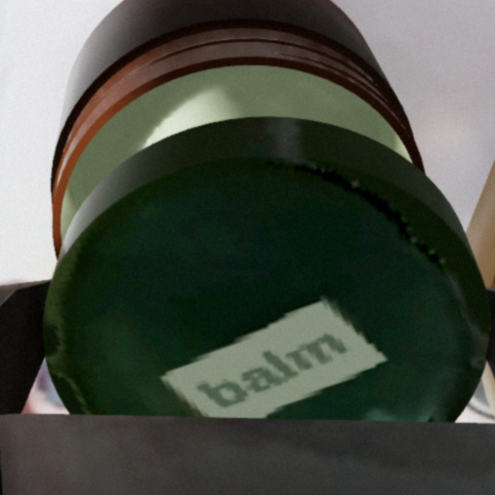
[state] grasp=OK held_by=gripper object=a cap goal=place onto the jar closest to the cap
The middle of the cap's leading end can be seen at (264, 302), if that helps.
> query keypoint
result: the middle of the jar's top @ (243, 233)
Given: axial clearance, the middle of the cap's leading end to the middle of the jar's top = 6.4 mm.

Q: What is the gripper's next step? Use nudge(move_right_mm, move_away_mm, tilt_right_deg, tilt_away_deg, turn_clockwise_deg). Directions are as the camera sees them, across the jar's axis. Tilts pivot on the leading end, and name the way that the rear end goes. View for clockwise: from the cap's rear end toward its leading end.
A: nudge(-1.7, -12.7, 5, 1, 0)

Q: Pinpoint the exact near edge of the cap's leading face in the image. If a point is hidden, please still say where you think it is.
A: (233, 117)

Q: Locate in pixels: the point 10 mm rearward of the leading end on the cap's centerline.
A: (265, 336)

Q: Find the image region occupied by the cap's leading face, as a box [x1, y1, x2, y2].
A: [56, 116, 473, 448]

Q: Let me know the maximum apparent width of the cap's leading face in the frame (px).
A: 417

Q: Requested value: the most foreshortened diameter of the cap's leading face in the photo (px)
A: 331

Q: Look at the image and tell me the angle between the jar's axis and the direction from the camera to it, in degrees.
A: 34

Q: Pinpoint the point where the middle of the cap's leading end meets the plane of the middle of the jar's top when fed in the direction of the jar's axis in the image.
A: (260, 283)
